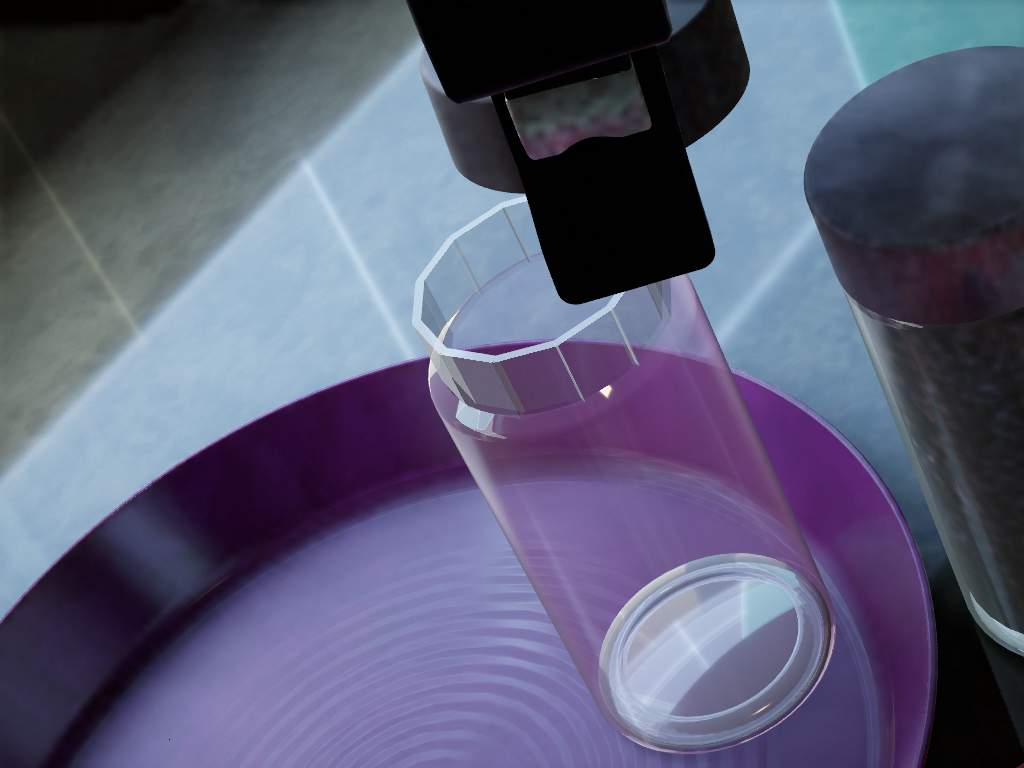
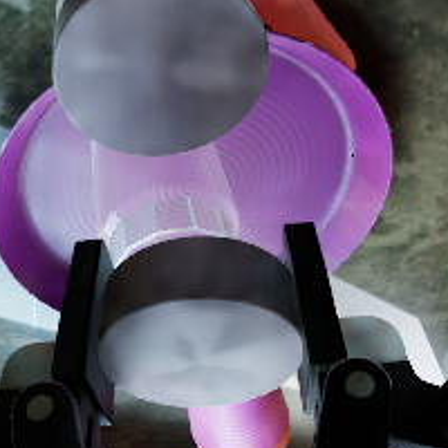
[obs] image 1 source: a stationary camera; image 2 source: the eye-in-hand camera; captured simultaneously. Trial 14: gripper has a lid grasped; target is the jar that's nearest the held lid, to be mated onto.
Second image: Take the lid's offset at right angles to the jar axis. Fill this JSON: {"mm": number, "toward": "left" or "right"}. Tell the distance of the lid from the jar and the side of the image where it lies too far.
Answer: {"mm": 3.9, "toward": "right"}
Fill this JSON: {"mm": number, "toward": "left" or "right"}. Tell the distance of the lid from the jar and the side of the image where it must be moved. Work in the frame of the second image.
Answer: {"mm": 3.9, "toward": "left"}
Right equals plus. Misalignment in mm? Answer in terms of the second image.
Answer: 3.9 mm
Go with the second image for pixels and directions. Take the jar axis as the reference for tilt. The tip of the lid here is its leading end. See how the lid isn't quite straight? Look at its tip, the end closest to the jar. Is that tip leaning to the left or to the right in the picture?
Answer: Right
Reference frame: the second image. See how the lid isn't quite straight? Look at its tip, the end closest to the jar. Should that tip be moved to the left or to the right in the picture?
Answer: Left
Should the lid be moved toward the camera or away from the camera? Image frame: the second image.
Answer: away from the camera
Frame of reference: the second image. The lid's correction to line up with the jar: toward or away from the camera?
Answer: Away
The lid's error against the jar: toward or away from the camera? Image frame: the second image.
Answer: Toward
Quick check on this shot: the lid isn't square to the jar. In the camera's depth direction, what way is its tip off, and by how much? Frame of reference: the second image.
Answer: Away from the camera, 4°
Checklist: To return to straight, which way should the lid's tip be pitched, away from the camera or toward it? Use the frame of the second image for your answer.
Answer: The tip should be pitched 4° toward the camera.
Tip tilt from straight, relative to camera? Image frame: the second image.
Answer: 4° away from the camera.
